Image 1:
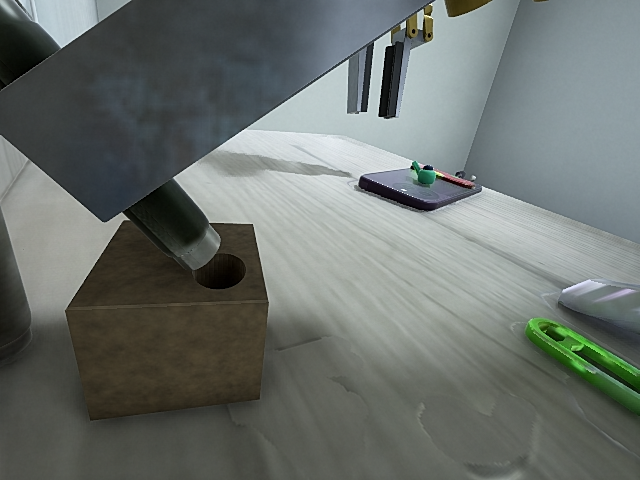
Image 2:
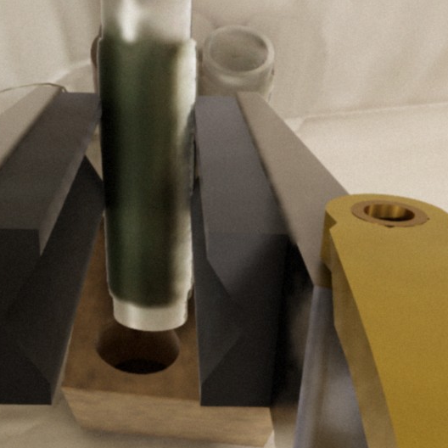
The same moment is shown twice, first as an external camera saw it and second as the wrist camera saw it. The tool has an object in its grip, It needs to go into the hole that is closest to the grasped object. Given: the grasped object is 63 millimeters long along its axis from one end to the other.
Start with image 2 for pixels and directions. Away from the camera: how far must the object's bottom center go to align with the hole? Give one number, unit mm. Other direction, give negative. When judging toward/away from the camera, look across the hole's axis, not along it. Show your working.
Image 2: bottom at (150,316), hole at (137,342)
Image 1: bottom at (202,251), hole at (219,269)
Let g be the gap along the axis, d the offset away from image 2's camera, and s the offset to the right in image 2
s ≈ 3.3 mm
In image 2 it looks 5.1 mm out along the axis: 0.36 g + 0.93 d - 0.03 s = 5.1
In image 1 it looks 4.8 mm out along the axis: 0.85 g - 0.11 d + 0.51 s = 4.8
Solving: g = 4.2 mm, d = 4.0 mm
Answer: -4.0
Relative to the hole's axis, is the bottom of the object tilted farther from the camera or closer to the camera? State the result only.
Closer
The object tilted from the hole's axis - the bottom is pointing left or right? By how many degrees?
4 degrees left
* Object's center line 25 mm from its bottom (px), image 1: (130,174)
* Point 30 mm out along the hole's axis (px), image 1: (221,157)
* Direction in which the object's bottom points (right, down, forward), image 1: [0.43, 0.70, 0.57]
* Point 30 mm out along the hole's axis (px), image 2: (129,280)
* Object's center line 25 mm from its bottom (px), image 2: (149,202)
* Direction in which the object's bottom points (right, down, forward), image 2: [-0.02, 0.86, 0.51]
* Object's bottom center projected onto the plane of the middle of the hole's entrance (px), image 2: (151,324)
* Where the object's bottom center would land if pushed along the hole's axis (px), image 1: (202,265)
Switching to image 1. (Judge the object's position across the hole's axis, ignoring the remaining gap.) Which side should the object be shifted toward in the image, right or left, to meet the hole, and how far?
Right, 4.5 mm
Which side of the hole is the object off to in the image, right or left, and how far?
Left, 4.5 mm
